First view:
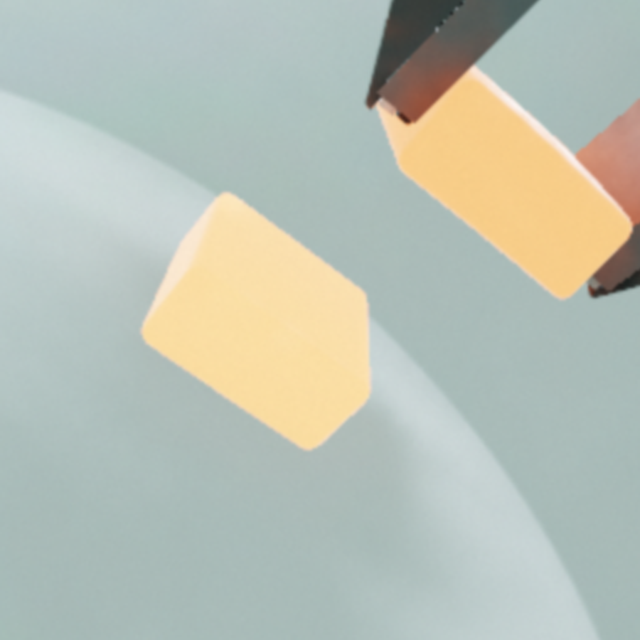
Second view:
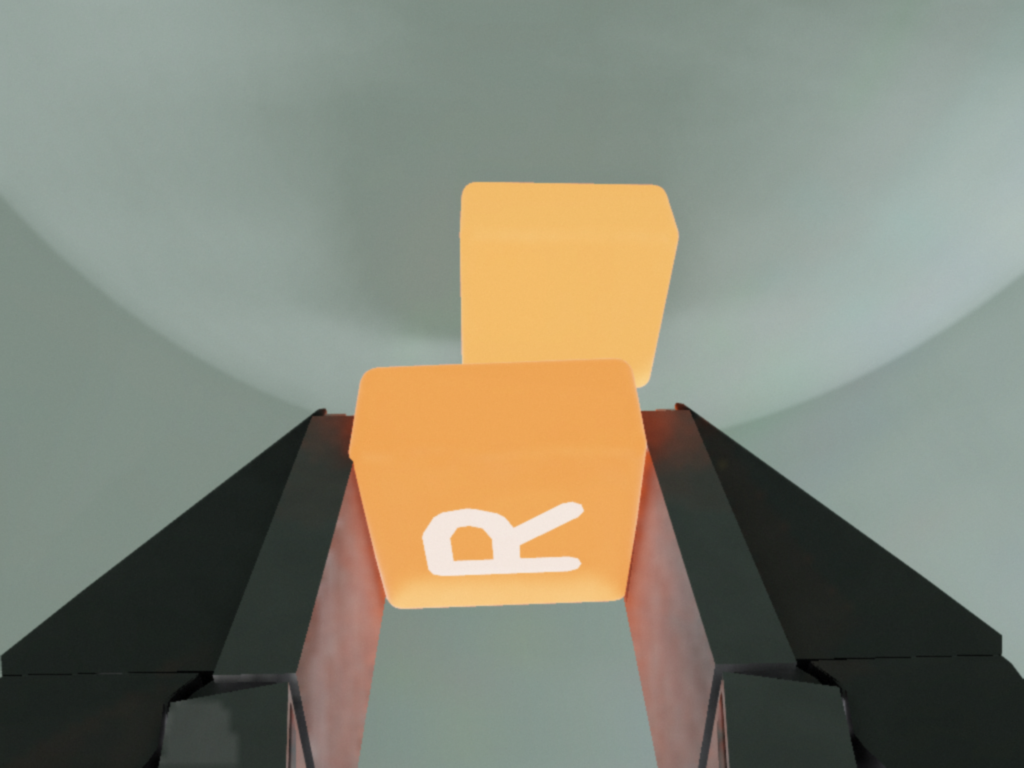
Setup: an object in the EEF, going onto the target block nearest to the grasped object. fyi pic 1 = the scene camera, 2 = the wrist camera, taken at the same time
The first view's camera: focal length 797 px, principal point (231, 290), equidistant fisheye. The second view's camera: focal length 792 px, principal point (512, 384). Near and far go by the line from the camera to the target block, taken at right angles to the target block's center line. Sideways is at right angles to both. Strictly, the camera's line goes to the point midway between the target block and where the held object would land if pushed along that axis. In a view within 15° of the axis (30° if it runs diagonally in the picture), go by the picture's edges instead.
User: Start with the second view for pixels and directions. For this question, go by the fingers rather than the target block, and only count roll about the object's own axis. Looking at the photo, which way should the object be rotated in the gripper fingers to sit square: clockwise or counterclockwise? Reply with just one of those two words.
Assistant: clockwise
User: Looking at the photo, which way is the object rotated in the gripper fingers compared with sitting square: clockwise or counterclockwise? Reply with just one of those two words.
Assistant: counterclockwise
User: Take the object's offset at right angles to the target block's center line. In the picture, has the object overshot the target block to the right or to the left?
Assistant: It has overshot to the left.
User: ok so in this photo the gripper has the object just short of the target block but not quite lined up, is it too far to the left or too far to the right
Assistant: too far to the left
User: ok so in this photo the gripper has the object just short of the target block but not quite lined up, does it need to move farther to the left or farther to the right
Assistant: farther to the right
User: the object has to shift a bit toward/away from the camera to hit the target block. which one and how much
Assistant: away, 1.1 mm
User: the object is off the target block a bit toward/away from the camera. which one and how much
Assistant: toward, 1.1 mm
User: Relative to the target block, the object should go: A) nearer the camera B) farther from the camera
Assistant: B
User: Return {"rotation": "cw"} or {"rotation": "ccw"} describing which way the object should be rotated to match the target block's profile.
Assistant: {"rotation": "cw"}
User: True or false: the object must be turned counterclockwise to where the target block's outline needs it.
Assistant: False
